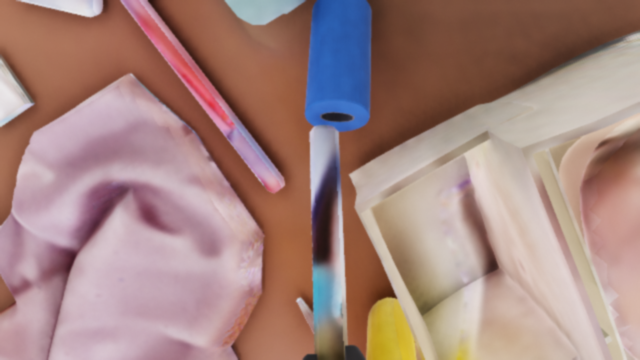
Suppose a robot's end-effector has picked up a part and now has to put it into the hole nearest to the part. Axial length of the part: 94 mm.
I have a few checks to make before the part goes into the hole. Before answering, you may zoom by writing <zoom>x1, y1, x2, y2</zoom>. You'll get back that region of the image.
<zoom>260, 80, 410, 230</zoom>
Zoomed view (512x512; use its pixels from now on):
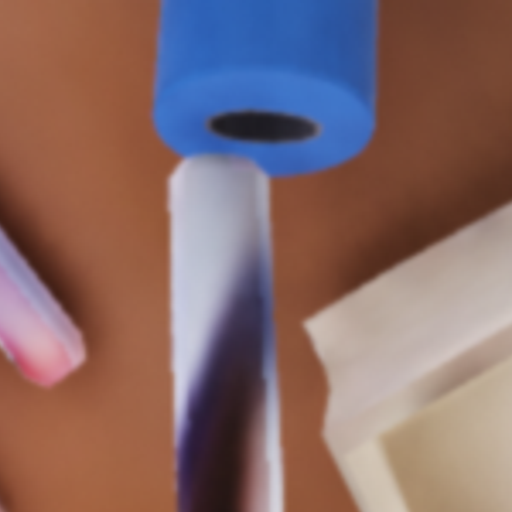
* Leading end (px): [217, 160]
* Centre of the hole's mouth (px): [263, 127]
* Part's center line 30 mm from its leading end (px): [227, 481]
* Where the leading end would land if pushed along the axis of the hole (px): [219, 127]
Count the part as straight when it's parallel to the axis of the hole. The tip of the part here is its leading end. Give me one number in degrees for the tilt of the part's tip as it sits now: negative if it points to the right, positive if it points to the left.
+4°
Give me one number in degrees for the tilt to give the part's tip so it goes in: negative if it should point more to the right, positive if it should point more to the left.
-4°
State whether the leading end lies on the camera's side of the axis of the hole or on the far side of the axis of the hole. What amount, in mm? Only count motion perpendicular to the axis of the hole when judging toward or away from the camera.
Far side, 0.5 mm
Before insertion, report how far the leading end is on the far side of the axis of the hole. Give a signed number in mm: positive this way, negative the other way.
0.5
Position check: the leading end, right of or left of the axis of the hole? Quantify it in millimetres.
Left, 4.0 mm
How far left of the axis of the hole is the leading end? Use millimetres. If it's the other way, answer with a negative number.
4.0
